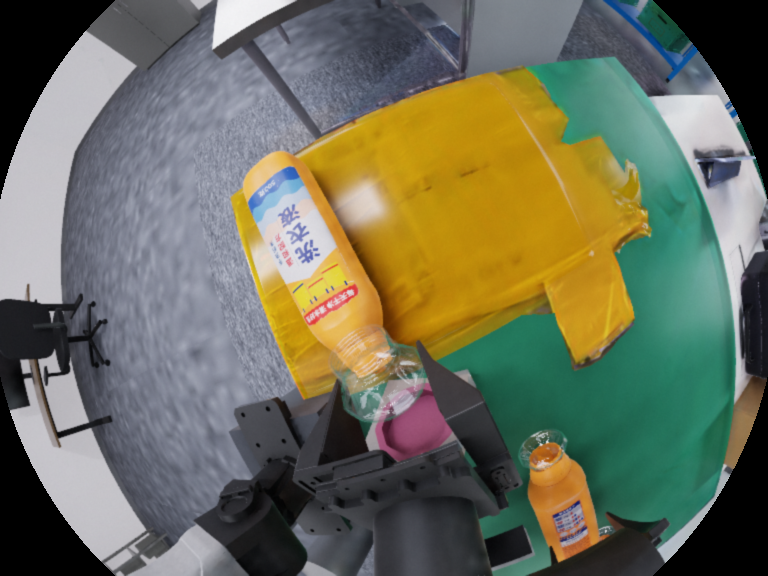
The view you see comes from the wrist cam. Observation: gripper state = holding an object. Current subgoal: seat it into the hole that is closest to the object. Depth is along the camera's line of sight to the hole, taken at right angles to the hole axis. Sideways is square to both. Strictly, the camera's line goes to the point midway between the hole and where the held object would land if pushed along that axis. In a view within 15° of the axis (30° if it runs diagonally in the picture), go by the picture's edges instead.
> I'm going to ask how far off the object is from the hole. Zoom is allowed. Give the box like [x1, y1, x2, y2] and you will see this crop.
[290, 290, 510, 510]
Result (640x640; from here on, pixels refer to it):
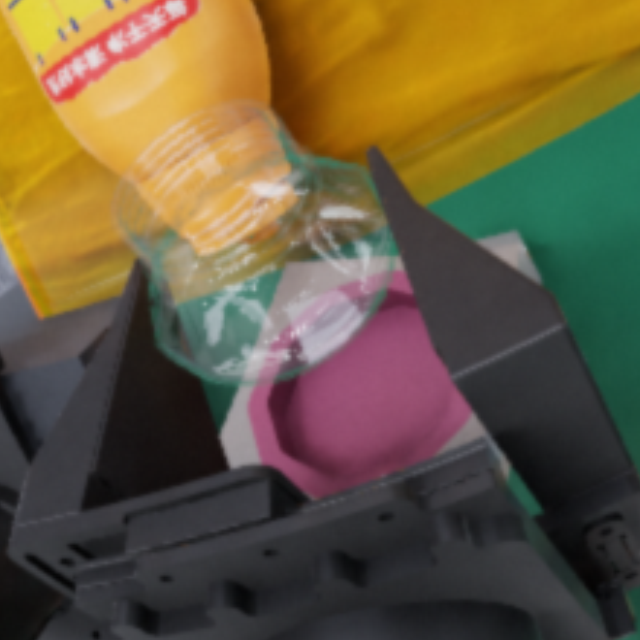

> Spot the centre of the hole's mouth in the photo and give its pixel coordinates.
(360, 378)

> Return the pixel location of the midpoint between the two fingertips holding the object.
(266, 219)

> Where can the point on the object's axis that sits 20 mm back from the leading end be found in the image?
(242, 231)

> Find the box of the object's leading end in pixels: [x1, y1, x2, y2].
[177, 189, 399, 388]

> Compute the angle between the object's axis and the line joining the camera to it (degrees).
48

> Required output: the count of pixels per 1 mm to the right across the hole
3.2

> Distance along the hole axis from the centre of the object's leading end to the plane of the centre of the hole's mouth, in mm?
65.1 mm

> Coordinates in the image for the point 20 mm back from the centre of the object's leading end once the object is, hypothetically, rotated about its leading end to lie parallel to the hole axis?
(238, 235)

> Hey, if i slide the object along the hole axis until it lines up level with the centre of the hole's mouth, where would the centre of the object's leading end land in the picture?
(395, 394)

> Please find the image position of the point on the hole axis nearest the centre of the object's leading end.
(246, 266)

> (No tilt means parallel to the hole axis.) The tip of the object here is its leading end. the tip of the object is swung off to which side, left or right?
left

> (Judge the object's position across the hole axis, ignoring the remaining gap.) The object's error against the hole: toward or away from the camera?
Toward

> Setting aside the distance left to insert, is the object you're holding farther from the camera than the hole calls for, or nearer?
Nearer

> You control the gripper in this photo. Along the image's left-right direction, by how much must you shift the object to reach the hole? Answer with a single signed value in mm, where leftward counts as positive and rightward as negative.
+3.9 mm

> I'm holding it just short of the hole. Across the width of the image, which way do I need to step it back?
To the left.
